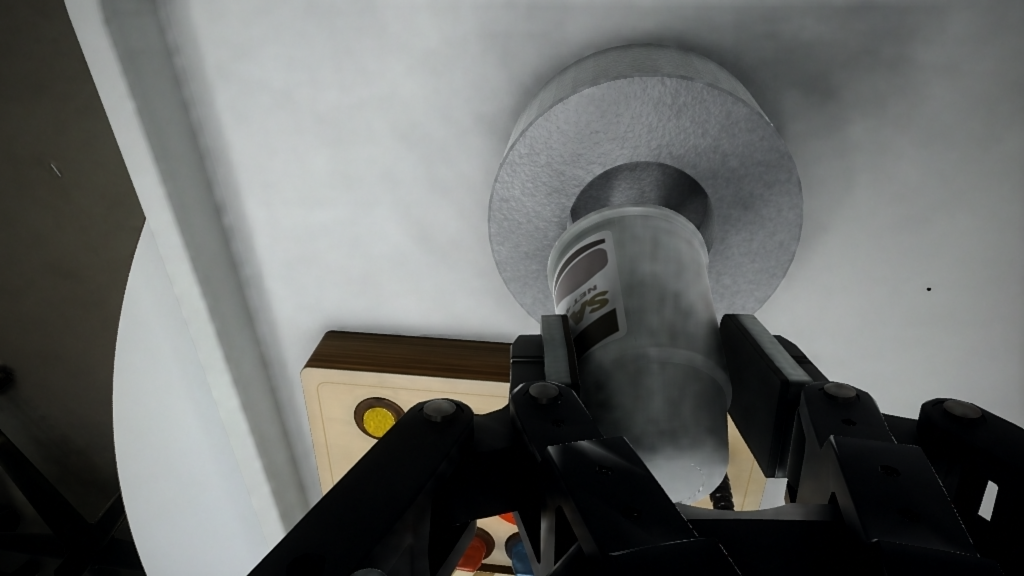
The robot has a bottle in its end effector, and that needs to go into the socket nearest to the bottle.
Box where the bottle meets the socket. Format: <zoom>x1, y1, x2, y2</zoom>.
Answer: <zoom>310, 80, 780, 550</zoom>
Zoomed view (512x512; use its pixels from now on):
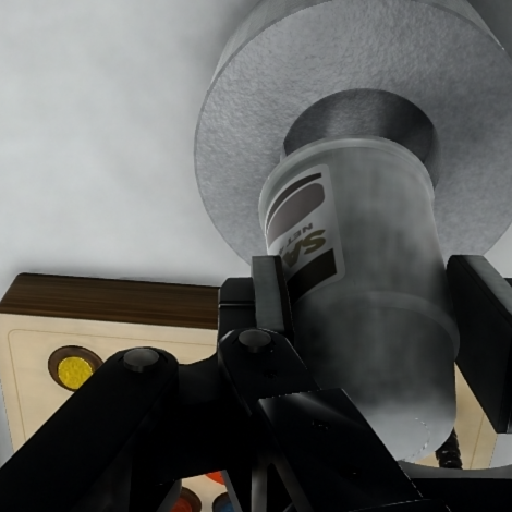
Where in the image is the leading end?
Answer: (344, 204)
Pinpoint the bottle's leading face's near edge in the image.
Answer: (339, 133)
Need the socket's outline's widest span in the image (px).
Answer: 163
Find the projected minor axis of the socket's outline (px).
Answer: 144
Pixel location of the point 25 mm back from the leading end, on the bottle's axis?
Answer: (357, 271)
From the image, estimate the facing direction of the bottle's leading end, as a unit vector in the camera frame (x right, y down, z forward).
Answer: [0.01, -0.66, 0.75]
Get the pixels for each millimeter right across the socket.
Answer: 3.5
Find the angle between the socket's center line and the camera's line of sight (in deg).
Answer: 25
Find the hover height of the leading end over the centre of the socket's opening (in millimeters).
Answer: 27
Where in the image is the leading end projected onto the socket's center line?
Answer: (364, 208)
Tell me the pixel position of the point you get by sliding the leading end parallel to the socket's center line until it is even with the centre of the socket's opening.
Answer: (342, 161)
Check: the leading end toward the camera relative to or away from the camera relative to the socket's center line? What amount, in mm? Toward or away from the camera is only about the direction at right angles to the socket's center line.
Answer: 2 mm toward
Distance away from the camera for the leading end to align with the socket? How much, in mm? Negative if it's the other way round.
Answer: 2
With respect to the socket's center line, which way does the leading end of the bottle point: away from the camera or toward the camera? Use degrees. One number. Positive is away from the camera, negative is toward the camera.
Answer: -12
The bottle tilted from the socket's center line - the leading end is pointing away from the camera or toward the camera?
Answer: Toward
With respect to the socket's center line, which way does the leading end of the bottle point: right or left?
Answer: Left
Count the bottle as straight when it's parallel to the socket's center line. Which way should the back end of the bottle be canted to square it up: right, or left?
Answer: It should be canted left.
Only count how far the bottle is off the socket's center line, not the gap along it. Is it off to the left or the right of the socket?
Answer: left
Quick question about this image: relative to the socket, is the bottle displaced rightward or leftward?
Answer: It's displaced leftward.
